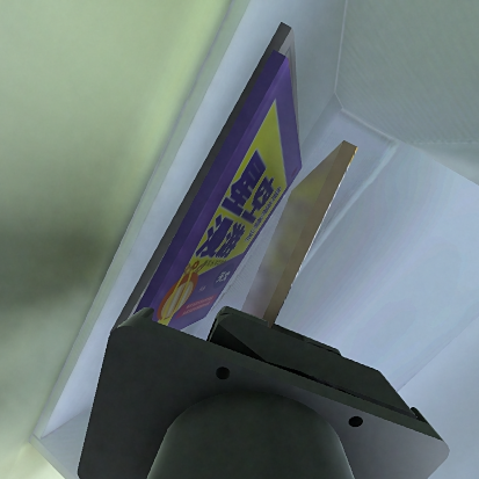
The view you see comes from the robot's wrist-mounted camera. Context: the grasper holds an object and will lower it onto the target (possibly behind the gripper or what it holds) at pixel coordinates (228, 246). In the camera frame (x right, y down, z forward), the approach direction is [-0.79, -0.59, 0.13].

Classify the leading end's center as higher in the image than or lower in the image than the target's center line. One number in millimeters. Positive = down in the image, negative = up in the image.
+24.9
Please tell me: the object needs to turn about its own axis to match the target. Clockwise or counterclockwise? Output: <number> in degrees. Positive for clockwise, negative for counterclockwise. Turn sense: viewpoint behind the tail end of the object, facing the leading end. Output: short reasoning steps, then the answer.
Across its leading end, its midline runs from [212, 393] to [307, 175]
Matched to the target, that would run from [212, 393] to [307, 175]
So it's rolled about 0°
Answer: 0
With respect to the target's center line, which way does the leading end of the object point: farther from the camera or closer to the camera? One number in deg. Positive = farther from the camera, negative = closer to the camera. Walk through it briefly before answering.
If it were straight, the object would be seen about 84° from end-on
It's seen about 97° from end-on
Its tail end leans 97 - 84 = 13° farther from the camera, so its leading end points closer to the camera
Answer: -13
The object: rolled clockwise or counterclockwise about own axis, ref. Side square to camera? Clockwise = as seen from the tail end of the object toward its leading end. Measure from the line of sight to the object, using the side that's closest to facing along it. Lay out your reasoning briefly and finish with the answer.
Across its leading end, its midline runs from [212, 393] to [307, 175]
Square to the camera, that would run from [208, 412] to [297, 187]
So it's rolled about 16° counterclockwise
Answer: Counterclockwise
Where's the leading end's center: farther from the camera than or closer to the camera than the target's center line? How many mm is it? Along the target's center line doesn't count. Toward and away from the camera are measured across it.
Can't tell exactly from this view: probably between 14.0 mm closer and 0.0 mm. I'd look again from closer, or from another side.
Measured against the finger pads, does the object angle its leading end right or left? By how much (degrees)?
Hard to tell from this view: probably between 102° left and 74° left. I'd look again from closer, or from another side.
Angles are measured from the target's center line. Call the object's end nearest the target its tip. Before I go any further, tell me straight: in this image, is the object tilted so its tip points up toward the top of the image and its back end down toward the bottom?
No
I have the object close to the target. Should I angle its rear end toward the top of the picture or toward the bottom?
Bottom
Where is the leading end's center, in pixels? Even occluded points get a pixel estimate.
[253, 300]
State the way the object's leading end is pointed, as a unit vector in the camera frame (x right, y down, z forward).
[-0.93, -0.37, -0.08]
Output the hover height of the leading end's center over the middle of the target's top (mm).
47.3 mm
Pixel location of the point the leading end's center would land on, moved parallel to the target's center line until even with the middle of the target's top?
[211, 268]
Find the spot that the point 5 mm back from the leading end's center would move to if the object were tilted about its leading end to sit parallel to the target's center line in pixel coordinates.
[257, 303]
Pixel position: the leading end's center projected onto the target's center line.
[270, 277]
